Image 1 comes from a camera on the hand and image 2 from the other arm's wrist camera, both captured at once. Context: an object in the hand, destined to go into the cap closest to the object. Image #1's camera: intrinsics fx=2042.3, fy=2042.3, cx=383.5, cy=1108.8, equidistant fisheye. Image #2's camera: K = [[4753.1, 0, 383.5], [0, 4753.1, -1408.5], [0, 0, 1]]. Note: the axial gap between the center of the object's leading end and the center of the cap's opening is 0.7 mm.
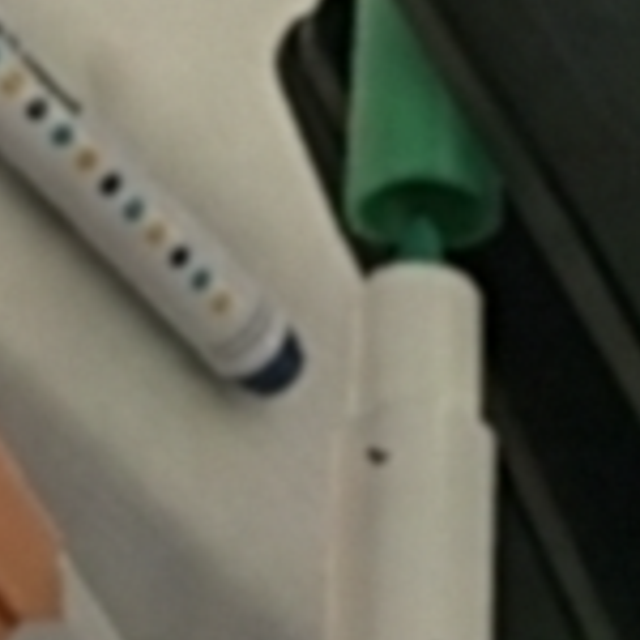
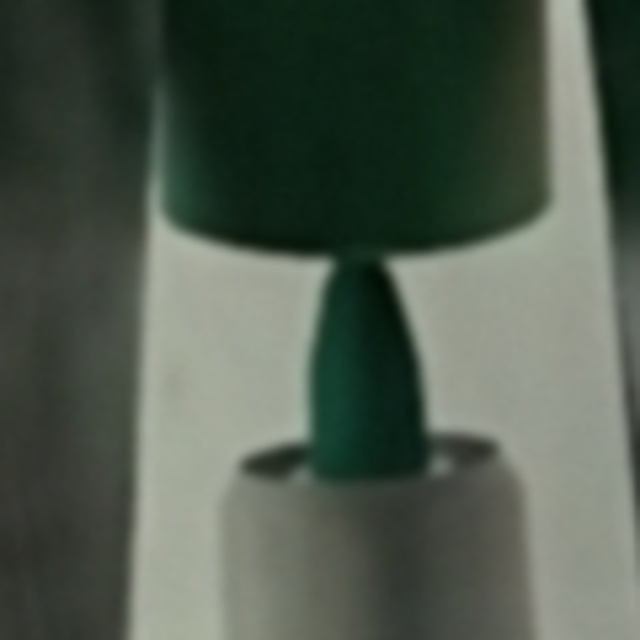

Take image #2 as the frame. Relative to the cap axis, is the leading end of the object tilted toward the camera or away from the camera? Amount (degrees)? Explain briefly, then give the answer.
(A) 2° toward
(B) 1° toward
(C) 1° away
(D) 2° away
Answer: Leading end at (357, 245)
10 mm back along its center line: (377, 595)
If it were straight, that would be at (363, 592)
The difference has a component of 3.2 px toward the camera
At about 8.53 px/mm, that's 3.2 / 8.53 = 0.4 mm
Its rear end leans asin(0.4 / 10) = 2° that way, so its leading end points away from the camera
Answer: D
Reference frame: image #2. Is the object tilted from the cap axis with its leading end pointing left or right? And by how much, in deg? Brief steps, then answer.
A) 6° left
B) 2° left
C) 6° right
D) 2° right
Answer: Leading end at (357, 245)
10 mm back along its center line: (377, 595)
If it were straight, that would be at (363, 592)
The difference has a component of 14.7 px right
At about 33.39 px/mm, that's 14.7 / 33.39 = 0.4 mm
Its rear end leans asin(0.4 / 10) = 2° that way, so its leading end points left
Answer: B
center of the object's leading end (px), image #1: (420, 219)
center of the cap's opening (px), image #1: (422, 213)
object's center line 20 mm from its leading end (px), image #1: (413, 450)
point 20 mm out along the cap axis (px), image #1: (412, 437)
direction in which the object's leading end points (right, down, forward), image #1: [0.03, -1.00, 0.06]
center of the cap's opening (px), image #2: (356, 223)
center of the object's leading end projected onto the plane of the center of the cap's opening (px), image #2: (357, 222)
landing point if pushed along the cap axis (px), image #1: (420, 212)
